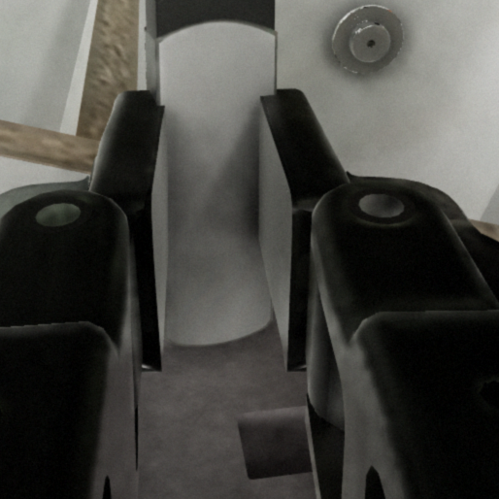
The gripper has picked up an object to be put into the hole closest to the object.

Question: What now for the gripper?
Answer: Tilt the object's back end 10 degrees to the near side, pivoting on its leading end. Turn it 7 degrees clockwise, as seen from its back end. Move the object 15.2 mm right and 11.6 mm to the near side. Then push it straight in.
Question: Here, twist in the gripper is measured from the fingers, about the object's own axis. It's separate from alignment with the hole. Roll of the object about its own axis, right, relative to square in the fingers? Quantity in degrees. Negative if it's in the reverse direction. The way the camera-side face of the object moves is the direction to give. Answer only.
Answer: 13
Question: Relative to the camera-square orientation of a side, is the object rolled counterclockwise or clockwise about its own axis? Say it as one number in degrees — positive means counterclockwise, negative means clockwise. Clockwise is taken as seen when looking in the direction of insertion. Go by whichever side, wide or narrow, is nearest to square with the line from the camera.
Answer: 14
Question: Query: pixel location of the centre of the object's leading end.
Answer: (212, 329)
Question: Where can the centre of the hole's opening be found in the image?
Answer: (306, 437)
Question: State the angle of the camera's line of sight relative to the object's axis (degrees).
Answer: 56 degrees
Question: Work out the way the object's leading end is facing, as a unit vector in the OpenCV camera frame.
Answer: [0.00, 0.96, 0.29]
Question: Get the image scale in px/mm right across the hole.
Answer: 6.7
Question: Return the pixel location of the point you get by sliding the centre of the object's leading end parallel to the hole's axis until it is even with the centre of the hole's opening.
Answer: (212, 371)
